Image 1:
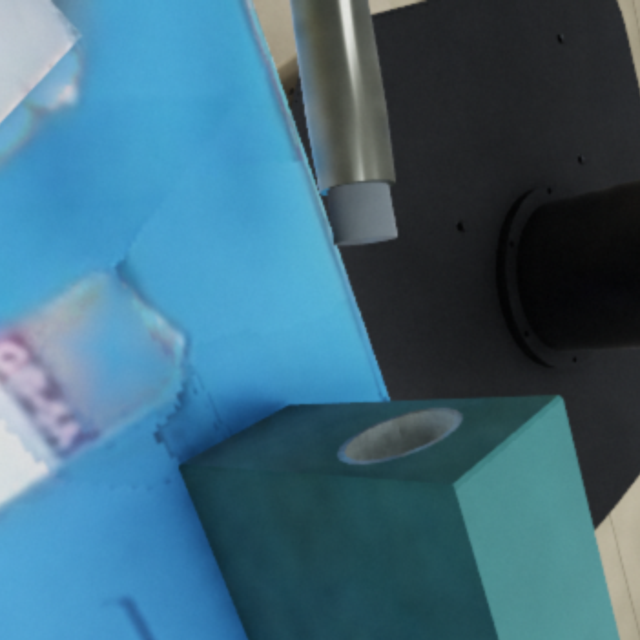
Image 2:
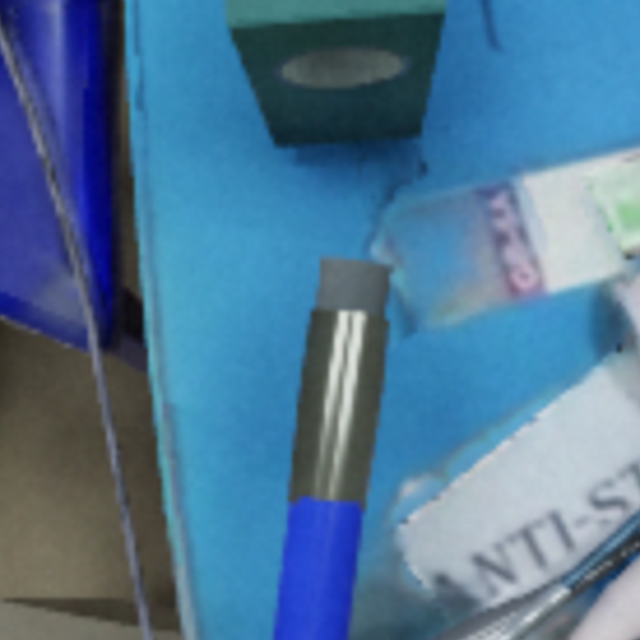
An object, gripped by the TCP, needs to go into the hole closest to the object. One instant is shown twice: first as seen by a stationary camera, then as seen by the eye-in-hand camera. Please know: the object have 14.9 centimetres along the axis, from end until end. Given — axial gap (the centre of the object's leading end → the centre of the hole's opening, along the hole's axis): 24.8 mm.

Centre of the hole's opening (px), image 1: (399, 434)
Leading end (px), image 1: (366, 240)
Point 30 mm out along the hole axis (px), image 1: (329, 204)
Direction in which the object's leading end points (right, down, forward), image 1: [0.15, 0.98, 0.12]
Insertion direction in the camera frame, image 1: [0.29, 0.92, 0.25]
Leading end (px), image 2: (356, 262)
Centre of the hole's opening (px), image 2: (342, 69)
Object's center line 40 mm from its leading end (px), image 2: (314, 606)
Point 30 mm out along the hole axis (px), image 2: (360, 310)
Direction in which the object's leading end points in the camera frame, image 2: [0.12, -0.98, 0.18]
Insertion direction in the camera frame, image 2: [-0.08, -0.98, 0.17]
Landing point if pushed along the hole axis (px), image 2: (341, 57)
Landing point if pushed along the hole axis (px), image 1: (423, 434)
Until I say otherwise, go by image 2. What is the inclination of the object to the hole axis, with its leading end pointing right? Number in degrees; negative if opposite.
+11
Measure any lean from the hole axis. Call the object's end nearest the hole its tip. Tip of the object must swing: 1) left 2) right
1
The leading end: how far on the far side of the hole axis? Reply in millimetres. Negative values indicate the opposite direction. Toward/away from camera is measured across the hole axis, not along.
-4.2
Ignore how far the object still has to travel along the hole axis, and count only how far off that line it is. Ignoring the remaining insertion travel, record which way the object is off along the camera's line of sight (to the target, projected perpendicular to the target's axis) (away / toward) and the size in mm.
Toward, 4.2 mm
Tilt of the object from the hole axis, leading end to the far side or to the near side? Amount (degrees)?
0°
